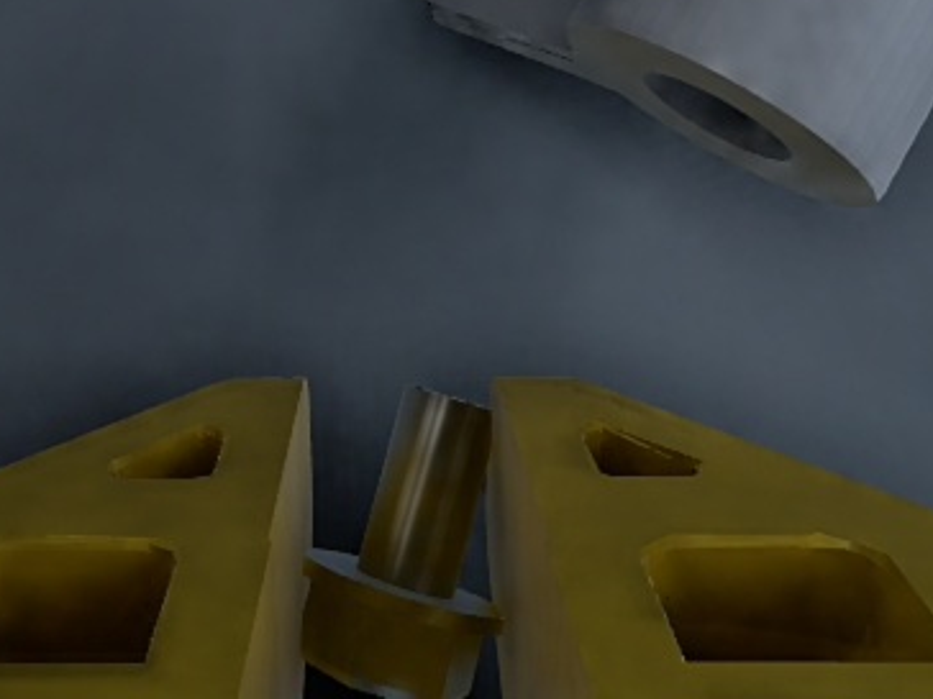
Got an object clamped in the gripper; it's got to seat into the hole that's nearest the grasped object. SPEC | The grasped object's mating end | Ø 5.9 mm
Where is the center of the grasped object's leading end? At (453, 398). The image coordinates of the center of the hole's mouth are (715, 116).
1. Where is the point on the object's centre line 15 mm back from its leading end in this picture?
(386, 651)

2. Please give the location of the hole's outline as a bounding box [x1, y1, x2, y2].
[642, 72, 790, 160]

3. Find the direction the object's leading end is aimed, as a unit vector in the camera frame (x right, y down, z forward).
[0.28, -0.93, 0.22]

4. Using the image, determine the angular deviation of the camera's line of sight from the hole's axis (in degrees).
77.9 degrees

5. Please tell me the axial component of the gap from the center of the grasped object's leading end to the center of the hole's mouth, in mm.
21.7 mm

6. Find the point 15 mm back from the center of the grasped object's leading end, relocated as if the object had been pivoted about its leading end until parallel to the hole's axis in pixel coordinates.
(322, 619)

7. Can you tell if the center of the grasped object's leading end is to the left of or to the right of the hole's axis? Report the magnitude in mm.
Left, 4.9 mm

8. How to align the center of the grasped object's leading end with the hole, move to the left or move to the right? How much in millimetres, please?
Right, 4.9 mm

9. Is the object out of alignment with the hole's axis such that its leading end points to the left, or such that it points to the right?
Left

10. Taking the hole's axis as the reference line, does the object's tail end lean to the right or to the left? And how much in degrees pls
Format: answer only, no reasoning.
Right, 15.9 degrees

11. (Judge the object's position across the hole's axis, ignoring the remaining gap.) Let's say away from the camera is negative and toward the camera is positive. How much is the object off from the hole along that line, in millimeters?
-7.5 mm

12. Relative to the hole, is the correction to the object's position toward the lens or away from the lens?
Toward the lens
